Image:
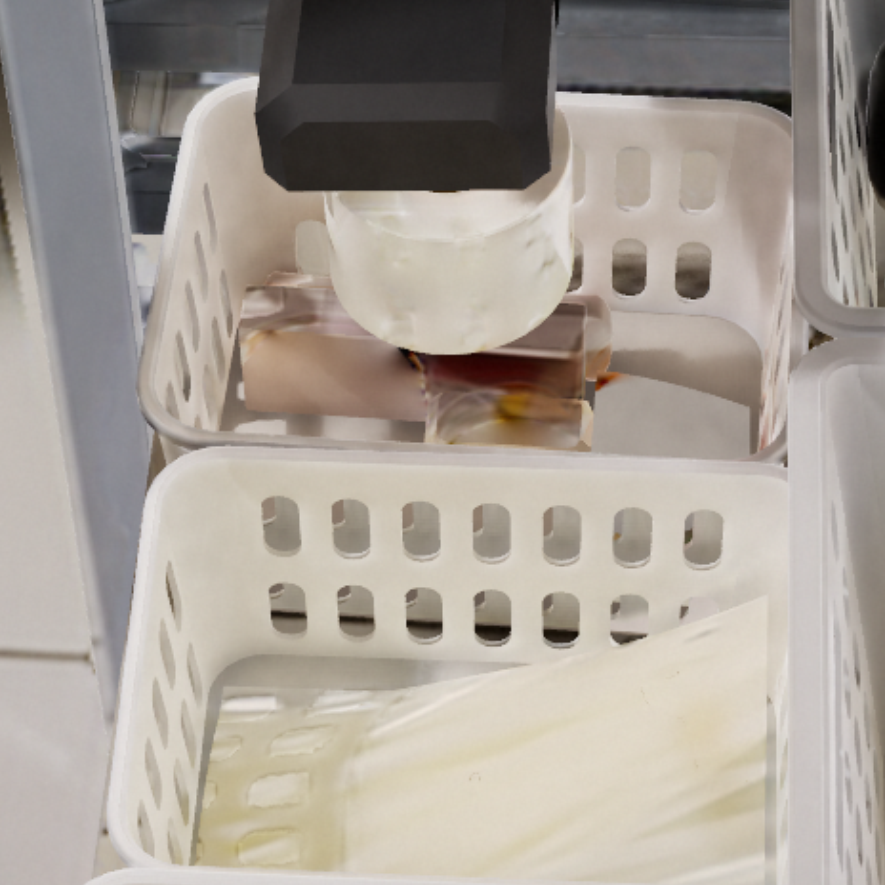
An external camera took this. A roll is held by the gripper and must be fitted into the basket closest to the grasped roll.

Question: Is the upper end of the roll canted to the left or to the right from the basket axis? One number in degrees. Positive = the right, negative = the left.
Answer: -1
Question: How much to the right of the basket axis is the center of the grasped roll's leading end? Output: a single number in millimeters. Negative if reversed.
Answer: -7.6
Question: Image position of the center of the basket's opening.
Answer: [482, 264]
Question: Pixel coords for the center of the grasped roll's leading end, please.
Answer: [451, 260]
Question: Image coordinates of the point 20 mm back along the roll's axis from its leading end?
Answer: [448, 206]
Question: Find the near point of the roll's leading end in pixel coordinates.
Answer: [452, 354]
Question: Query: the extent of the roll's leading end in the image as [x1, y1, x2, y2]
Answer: [330, 171, 572, 354]
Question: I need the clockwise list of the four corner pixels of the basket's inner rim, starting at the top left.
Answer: [206, 81], [802, 113], [785, 466], [142, 425]
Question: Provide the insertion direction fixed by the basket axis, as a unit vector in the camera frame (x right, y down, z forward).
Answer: [0.04, 0.62, 0.78]
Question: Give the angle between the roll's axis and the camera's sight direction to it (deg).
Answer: 41 degrees
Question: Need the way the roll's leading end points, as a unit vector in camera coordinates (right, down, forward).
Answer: [0.06, 0.61, 0.79]
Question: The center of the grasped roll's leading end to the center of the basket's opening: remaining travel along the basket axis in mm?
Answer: 3.8 mm
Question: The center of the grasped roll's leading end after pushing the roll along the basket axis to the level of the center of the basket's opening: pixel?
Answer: [451, 271]
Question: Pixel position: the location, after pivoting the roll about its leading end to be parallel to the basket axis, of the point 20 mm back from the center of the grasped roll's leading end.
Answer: [450, 206]
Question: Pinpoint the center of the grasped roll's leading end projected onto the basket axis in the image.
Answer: [482, 254]
